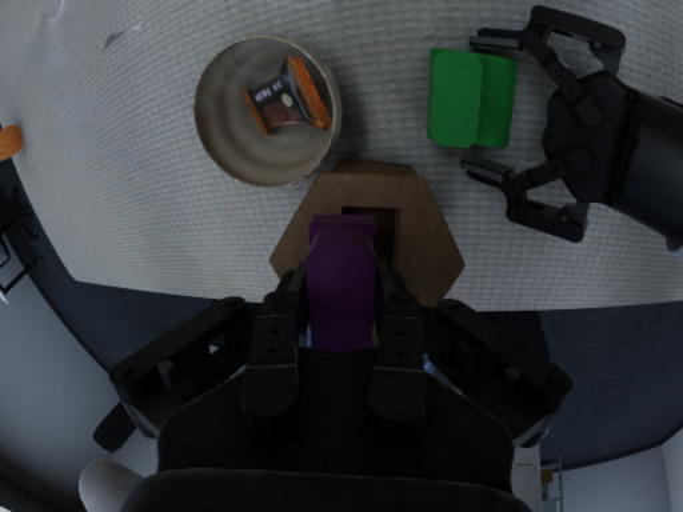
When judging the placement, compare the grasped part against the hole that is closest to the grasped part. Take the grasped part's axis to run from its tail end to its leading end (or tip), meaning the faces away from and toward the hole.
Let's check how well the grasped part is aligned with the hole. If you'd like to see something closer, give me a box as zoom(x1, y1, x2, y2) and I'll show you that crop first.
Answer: zoom(220, 150, 420, 350)
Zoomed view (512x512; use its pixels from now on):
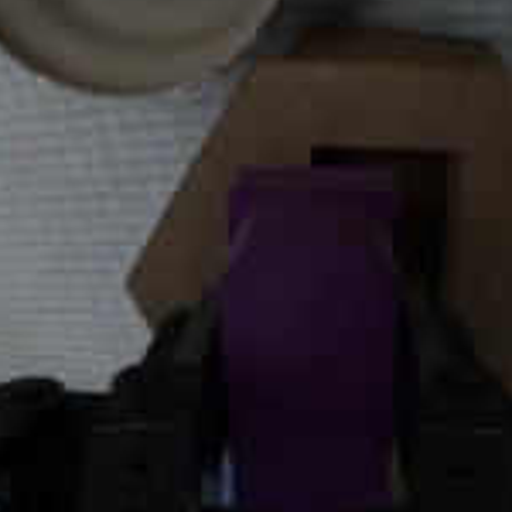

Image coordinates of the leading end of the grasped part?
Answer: [315, 309]

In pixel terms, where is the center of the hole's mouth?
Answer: [381, 292]

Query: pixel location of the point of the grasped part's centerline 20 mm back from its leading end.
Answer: [312, 355]

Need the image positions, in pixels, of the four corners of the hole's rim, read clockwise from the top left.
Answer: [308, 145], [463, 150], [446, 427], [302, 424]

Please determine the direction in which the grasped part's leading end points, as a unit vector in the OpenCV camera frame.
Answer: [0.03, -0.39, 0.92]

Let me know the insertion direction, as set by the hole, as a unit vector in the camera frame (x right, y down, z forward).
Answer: [0.03, -0.19, 0.98]

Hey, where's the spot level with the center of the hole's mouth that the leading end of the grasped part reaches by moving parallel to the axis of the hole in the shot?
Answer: [317, 291]

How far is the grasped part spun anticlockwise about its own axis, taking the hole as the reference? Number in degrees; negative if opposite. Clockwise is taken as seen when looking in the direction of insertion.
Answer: 1

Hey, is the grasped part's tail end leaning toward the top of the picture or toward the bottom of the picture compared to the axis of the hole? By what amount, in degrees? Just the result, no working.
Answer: 12° down

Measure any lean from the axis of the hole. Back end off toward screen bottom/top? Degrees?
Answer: Toward screen bottom, 12°

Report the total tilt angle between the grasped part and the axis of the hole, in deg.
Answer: 12
